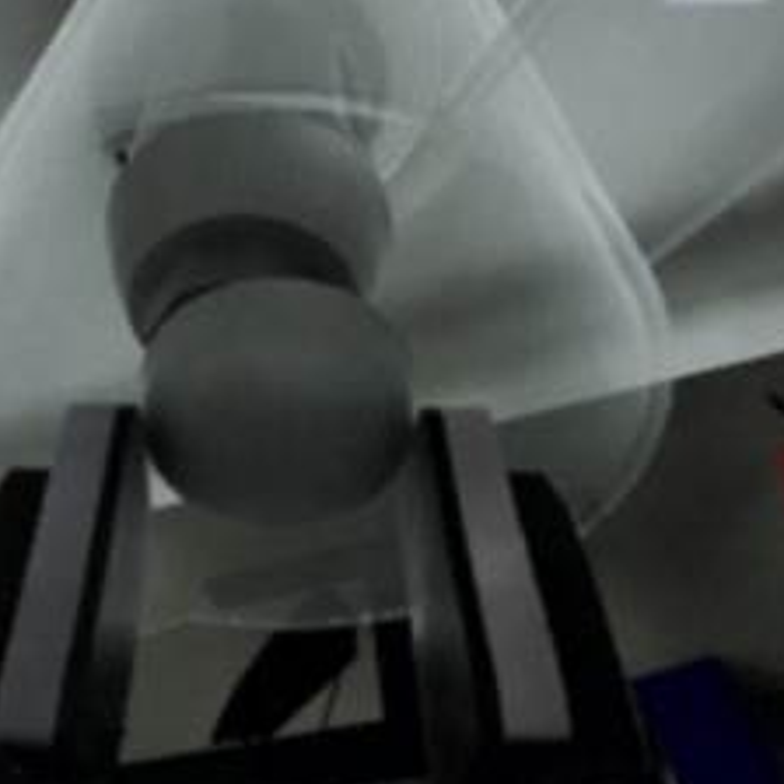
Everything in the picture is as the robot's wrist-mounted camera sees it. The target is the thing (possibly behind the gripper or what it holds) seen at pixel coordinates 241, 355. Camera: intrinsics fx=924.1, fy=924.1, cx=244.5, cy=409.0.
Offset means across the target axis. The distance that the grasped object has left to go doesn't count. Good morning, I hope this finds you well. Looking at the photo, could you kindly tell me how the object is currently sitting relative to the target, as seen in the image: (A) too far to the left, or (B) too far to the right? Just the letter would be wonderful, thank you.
B
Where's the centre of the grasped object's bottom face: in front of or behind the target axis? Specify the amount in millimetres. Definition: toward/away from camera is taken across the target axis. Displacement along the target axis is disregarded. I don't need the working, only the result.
in front, 5.4 mm
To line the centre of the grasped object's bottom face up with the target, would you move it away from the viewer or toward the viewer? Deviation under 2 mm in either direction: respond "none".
away
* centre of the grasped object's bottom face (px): (277, 388)
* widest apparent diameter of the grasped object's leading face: 274 px
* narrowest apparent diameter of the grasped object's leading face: 199 px
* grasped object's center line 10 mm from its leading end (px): (276, 456)
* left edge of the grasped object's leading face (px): (141, 383)
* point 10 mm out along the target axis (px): (238, 414)
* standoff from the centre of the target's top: 10.9 mm
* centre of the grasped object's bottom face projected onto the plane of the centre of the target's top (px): (278, 322)
